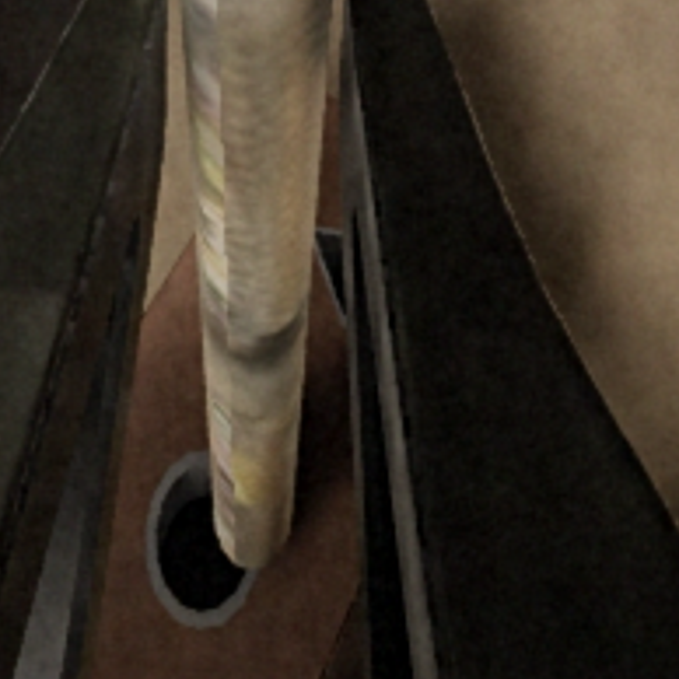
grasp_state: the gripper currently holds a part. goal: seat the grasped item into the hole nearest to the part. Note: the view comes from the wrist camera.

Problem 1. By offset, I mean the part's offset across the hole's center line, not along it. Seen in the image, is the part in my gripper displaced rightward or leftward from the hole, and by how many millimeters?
Rightward, 8.5 mm

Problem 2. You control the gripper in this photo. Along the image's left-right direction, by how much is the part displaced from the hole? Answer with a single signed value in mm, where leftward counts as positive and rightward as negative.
-8.5 mm

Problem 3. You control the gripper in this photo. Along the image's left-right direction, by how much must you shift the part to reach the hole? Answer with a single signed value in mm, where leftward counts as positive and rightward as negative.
+8.5 mm

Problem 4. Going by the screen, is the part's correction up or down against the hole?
The correction is down on the screen.
